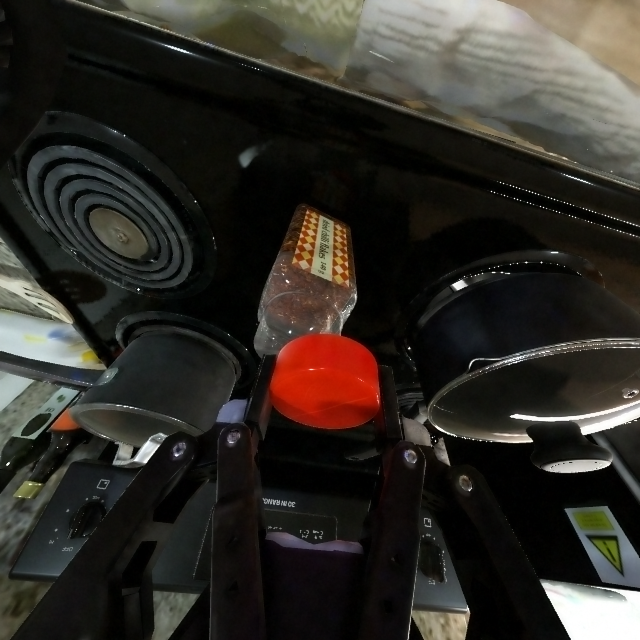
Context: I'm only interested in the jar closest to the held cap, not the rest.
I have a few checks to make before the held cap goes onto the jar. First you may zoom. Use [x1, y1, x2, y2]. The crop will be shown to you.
[210, 270, 440, 500]
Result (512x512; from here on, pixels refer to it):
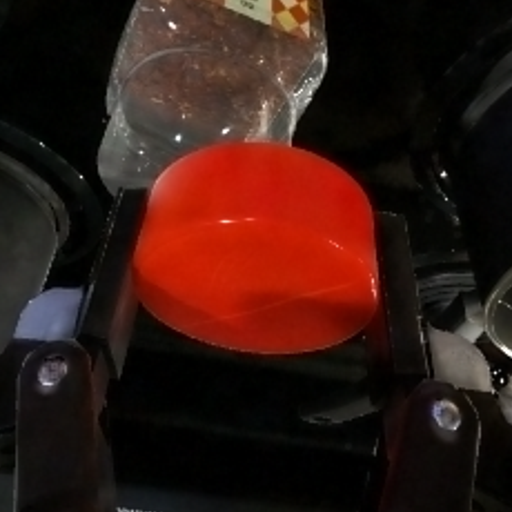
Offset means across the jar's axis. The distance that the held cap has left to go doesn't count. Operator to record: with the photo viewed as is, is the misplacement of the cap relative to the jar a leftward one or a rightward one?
Rightward
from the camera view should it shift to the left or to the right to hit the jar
to the left
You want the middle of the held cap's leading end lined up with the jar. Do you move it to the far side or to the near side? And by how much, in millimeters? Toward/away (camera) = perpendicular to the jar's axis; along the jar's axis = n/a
Near side, 3.6 mm
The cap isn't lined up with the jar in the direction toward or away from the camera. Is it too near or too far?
Too far
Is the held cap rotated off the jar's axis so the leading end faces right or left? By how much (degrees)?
Right, 2°
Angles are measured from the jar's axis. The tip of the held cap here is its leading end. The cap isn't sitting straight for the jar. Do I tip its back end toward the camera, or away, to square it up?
Away
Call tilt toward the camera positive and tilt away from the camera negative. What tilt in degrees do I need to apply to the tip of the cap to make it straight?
+4°
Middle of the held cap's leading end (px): (258, 219)
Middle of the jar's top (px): (194, 180)
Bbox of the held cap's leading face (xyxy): [150, 139, 372, 279]
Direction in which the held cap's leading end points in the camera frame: [0.10, -0.65, 0.75]
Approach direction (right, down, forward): [0.07, -0.70, 0.71]
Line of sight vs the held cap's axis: 53°
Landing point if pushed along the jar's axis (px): (260, 196)
